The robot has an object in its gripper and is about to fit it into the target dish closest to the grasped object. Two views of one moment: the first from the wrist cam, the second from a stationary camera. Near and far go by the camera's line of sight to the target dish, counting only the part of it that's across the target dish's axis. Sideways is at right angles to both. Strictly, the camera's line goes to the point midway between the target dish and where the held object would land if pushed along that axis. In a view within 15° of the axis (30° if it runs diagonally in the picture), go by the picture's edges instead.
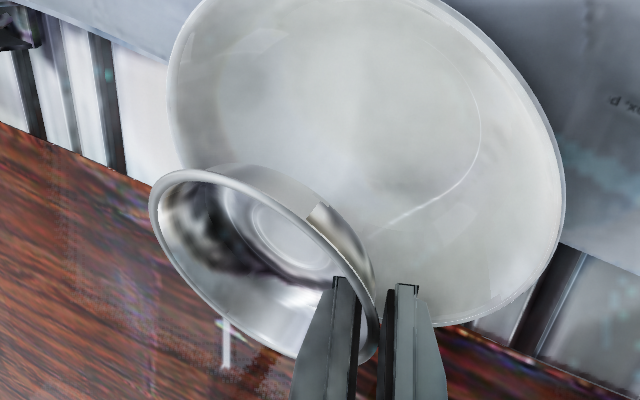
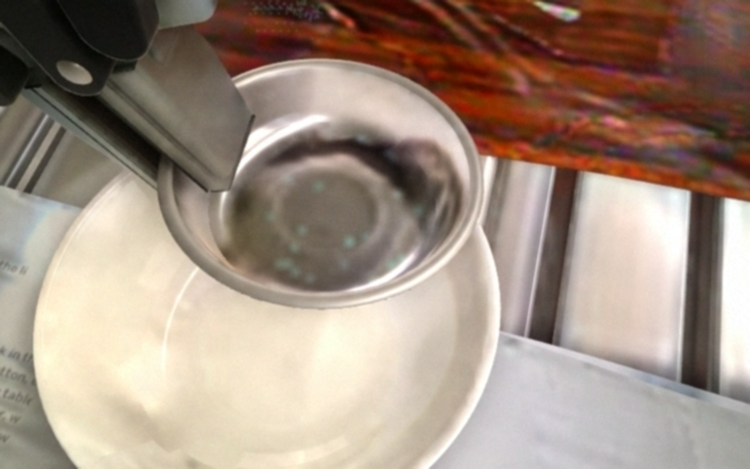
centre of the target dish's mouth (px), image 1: [341, 172]
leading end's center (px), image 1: [291, 234]
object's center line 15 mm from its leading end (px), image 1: [257, 277]
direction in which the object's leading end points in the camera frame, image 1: [0.52, -0.65, 0.56]
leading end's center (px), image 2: [323, 211]
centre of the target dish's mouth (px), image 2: [266, 293]
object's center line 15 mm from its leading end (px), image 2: [323, 166]
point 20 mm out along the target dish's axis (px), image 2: [249, 253]
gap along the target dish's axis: 7.2 mm
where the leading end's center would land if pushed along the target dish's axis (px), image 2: [326, 227]
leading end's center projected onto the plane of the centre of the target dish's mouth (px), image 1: [305, 217]

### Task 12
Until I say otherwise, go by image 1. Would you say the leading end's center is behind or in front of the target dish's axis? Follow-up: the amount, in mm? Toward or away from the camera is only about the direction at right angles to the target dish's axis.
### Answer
behind, 20.5 mm

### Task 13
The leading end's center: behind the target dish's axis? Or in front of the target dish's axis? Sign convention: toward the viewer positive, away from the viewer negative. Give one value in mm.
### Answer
-20.5

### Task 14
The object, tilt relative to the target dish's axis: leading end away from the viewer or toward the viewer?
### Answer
toward

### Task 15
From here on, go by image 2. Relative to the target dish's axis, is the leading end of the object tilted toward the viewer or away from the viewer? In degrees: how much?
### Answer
toward, 6°

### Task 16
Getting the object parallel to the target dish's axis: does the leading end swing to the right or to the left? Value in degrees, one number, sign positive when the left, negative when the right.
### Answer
-7
